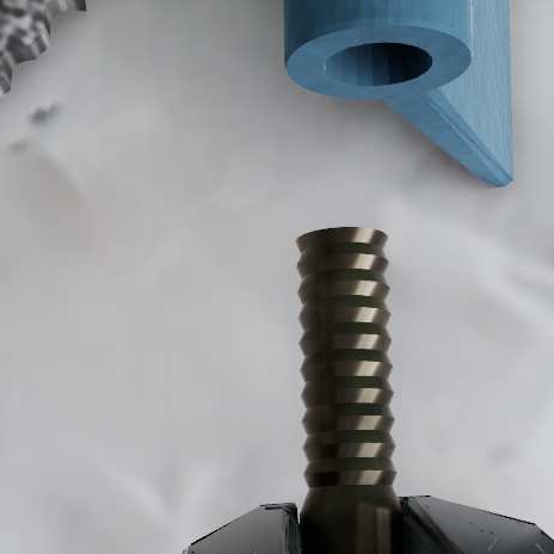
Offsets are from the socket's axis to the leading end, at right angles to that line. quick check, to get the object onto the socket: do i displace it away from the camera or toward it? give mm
away from the camera, 2.7 mm
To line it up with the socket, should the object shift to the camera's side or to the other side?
the other side
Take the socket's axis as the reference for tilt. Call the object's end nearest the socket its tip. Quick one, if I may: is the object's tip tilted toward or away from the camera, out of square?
Away
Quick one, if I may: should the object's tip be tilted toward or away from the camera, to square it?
Toward
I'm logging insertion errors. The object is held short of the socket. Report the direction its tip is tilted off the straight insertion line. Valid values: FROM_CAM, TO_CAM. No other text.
FROM_CAM
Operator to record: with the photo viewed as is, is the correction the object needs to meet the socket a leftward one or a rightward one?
Rightward
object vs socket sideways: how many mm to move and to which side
3.6 mm, right
